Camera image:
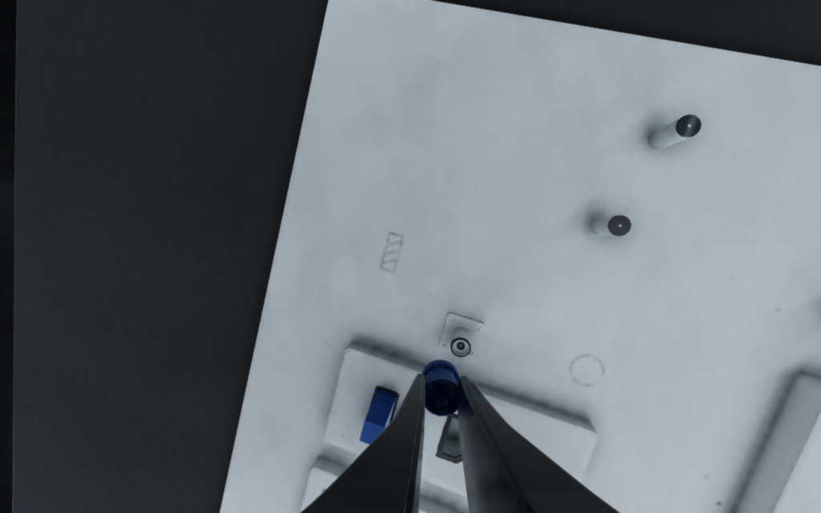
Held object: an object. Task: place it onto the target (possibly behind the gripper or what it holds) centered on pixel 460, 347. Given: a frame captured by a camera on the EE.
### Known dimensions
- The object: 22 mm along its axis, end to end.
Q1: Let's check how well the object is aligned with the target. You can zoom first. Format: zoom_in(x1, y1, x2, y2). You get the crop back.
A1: zoom_in(370, 310, 490, 430)
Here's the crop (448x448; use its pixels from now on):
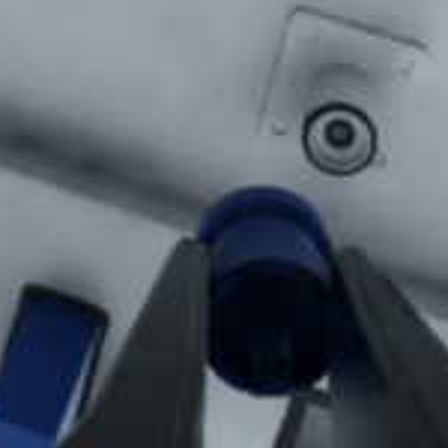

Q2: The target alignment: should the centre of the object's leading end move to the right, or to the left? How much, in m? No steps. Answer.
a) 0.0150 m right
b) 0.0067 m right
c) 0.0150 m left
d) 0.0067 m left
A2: b

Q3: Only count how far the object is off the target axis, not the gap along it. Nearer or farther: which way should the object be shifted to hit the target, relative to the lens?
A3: Nearer

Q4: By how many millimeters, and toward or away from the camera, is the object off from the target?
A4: 7.2 mm away from the camera.

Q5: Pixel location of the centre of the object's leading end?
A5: (262, 251)

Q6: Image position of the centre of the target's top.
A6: (339, 140)

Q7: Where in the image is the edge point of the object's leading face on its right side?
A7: (332, 259)

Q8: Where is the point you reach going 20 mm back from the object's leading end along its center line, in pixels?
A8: (273, 364)

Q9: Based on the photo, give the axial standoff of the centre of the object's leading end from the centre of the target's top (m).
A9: 0.0144 m

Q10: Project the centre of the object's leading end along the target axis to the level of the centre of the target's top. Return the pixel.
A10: (272, 192)
